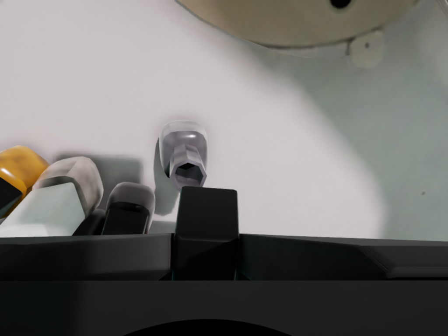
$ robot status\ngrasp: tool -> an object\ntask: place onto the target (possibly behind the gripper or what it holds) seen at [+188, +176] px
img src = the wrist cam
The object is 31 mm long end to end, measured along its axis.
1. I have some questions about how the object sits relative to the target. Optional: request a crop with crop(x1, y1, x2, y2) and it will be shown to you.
crop(130, 130, 290, 290)
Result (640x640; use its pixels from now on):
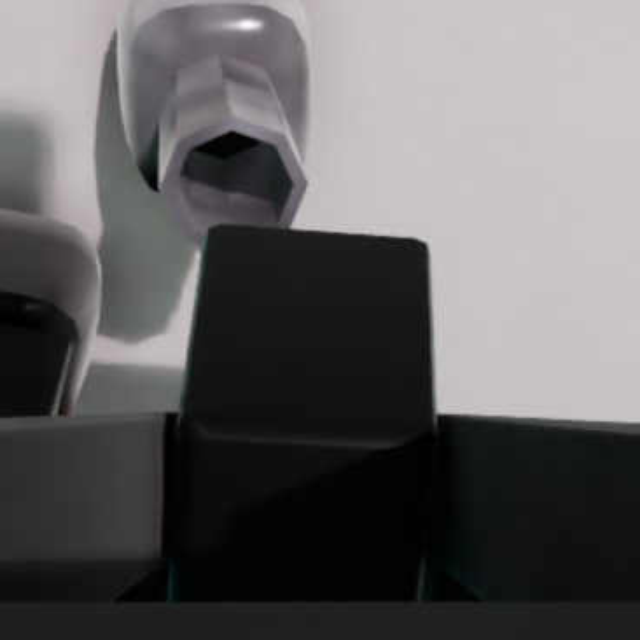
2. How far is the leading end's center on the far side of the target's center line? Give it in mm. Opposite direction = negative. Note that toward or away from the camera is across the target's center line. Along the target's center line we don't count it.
7.3
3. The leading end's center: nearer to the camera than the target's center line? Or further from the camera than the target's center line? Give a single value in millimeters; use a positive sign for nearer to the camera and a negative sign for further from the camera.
-7.3
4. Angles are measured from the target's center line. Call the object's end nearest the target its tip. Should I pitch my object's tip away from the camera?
No.
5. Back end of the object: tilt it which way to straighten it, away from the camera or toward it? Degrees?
Away from the camera, 3°
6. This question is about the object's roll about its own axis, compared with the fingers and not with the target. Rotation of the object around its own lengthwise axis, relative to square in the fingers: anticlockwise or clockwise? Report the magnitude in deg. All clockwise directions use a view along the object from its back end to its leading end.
3 degrees clockwise
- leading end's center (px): (310, 335)
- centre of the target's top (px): (233, 187)
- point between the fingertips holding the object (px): (302, 495)
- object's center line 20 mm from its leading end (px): (304, 453)
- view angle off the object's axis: 25 degrees
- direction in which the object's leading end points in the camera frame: [-0.03, -0.28, 0.96]
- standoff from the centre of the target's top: 21.8 mm
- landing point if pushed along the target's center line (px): (287, 244)
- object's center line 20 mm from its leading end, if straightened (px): (341, 456)
